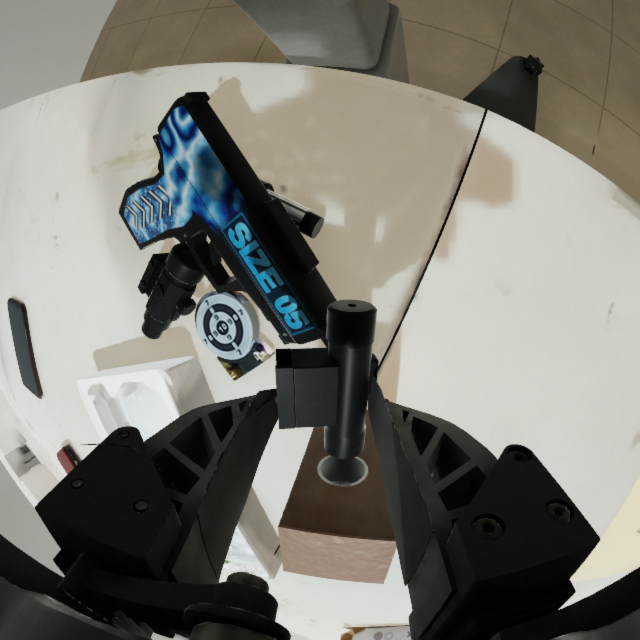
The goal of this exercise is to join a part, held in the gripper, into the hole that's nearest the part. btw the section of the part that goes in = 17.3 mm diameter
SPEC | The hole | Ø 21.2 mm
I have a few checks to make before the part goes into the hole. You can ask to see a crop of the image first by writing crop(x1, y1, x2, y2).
crop(180, 250, 440, 510)
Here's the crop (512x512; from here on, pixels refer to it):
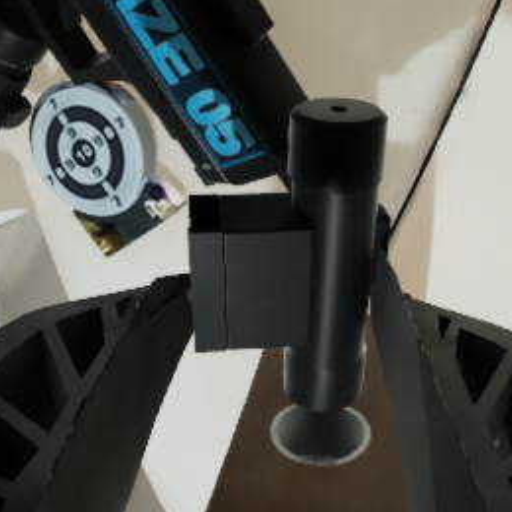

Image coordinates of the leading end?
[322, 388]

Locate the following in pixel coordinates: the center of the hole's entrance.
[320, 431]

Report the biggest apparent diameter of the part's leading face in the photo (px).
78

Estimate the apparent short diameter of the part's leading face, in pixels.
51

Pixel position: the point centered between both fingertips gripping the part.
[287, 273]

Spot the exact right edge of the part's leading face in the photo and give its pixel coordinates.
[361, 390]

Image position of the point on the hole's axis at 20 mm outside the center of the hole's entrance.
[325, 366]

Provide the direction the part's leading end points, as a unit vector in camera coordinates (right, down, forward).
[-0.01, 0.94, 0.33]

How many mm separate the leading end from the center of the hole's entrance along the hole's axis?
17.1 mm

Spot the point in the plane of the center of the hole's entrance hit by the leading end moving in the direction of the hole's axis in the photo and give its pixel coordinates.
[318, 442]

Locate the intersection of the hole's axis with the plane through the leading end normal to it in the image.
[324, 376]

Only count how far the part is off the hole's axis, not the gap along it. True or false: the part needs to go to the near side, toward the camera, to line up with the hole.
False

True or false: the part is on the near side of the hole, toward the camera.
True

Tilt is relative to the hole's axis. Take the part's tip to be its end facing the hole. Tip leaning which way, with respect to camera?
Away from the camera.

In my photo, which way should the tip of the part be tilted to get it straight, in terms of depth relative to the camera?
Toward the camera

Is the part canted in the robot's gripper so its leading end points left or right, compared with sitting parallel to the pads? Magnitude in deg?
1 degree right
